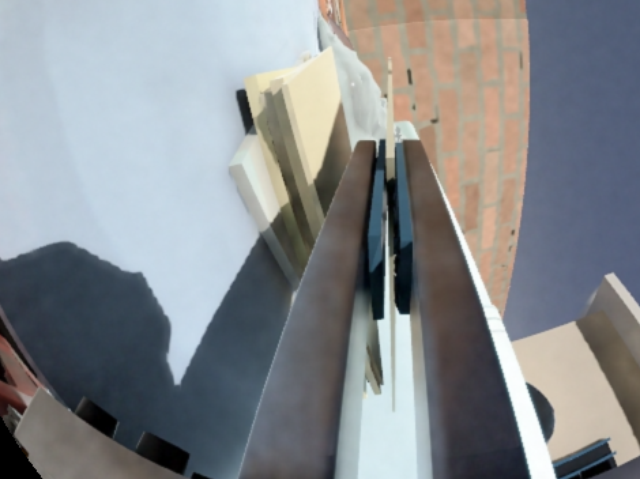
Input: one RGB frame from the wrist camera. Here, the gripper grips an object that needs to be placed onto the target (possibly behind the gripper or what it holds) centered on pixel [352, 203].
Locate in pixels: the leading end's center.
(390, 233)
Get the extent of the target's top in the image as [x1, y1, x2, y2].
[287, 45, 384, 385]
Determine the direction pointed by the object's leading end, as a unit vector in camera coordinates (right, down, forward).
[-1.00, 0.01, 0.02]
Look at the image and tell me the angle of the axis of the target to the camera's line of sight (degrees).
84 degrees
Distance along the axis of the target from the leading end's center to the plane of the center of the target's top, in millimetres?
22 mm
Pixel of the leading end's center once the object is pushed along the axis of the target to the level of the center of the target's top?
(357, 239)
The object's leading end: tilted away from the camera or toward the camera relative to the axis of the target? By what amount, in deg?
Away, 1 degree
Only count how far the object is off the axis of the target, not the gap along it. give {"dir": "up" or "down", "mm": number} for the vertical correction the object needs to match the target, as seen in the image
{"dir": "up", "mm": 23}
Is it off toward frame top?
No
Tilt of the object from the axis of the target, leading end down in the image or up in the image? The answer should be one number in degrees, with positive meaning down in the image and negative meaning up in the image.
-9
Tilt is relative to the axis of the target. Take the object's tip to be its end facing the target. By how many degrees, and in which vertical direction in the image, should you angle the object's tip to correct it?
9° down
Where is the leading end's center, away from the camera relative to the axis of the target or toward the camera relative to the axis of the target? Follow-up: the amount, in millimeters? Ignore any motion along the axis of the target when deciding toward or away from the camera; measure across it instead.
Hard to tell from this view: somewhere between 14 mm toward and 16 mm away. I'd look again from closer, or from another side.
